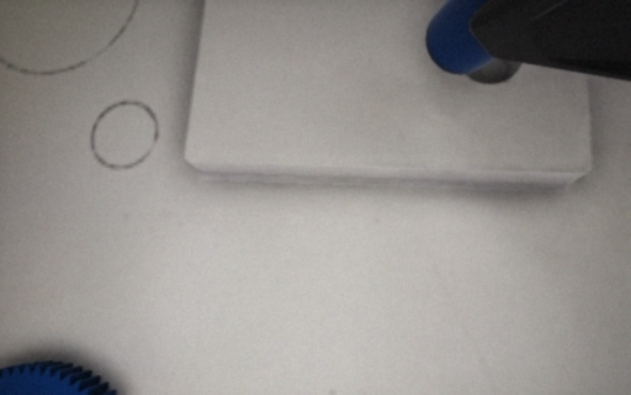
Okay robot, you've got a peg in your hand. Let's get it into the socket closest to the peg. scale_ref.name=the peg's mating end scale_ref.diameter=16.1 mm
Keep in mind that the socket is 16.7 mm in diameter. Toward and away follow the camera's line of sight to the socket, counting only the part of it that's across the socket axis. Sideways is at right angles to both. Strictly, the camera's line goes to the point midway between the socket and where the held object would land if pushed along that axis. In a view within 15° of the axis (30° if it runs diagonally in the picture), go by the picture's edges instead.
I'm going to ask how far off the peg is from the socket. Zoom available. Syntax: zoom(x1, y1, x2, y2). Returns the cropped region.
zoom(340, 0, 560, 220)
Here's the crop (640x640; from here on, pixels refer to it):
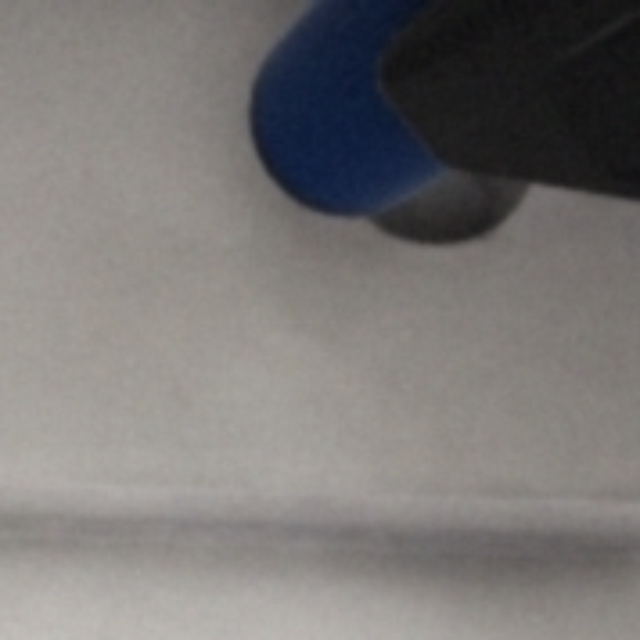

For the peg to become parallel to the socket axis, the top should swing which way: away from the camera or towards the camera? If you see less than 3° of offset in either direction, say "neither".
Away

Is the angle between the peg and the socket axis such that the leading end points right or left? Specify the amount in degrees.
Left, 17°

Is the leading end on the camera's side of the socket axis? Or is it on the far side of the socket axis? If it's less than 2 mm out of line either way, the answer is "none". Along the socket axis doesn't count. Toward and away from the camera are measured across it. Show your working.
Leading end at (346, 117), socket at (435, 157)
Gap along the axis ≈ 16.8 mm
Pushed straight in, it lands at (316, 218)
Its miss has a component of 91.7 px towards the camera
Scale that way ≈ 10.22 px/mm
Offset = 91.7 / 10.22 = 9.0 mm
Answer: Camera's side

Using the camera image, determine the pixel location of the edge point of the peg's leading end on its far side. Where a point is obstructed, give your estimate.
(383, 25)

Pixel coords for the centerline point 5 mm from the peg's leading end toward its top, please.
(372, 95)

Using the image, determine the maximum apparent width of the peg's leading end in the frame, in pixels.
204 px

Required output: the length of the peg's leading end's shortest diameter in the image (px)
194 px

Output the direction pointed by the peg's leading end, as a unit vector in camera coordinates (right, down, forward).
[-0.09, 0.00, 1.00]

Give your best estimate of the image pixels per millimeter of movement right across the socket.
11.4

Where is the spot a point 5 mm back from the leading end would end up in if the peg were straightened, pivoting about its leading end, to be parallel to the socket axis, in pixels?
(356, 81)
